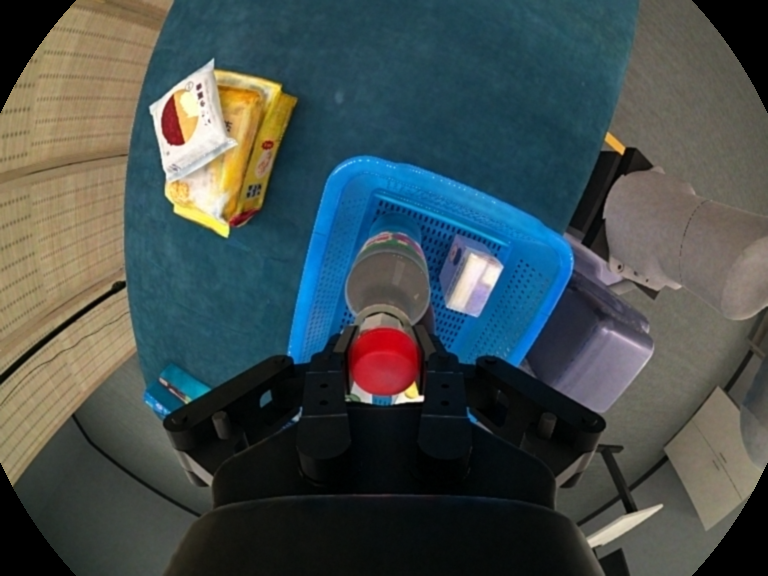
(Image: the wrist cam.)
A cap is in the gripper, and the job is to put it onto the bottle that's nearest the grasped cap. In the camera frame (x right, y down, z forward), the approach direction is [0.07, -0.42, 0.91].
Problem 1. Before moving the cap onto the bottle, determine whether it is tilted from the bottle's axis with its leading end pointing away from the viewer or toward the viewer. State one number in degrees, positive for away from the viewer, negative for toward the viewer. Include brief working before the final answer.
If it were straight, the cap would be seen about 38° from end-on
It's seen about 38° from end-on
Its rear end leans 38 - 38 = 0°
Answer: 0
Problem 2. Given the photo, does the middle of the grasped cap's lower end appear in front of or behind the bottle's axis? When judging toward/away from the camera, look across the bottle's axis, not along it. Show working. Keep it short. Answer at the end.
Leading end at (384, 353), bottle at (380, 345)
Gap along the axis ≈ 11.1 mm
Pushed straight on, it lands at (386, 340)
Its miss has a component of 5.7 px toward the viewer
Scale that way ≈ 1.57 px/mm
Offset = 5.7 / 1.57 = 3.6 mm
Answer: In front
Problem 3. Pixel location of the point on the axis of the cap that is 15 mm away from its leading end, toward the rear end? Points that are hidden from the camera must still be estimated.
(384, 374)
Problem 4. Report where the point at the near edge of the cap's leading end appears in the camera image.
(388, 327)
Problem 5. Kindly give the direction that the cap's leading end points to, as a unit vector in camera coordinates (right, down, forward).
[0.00, -0.43, 0.90]
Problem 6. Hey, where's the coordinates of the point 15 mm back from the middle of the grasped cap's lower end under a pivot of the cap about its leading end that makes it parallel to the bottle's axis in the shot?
(382, 374)
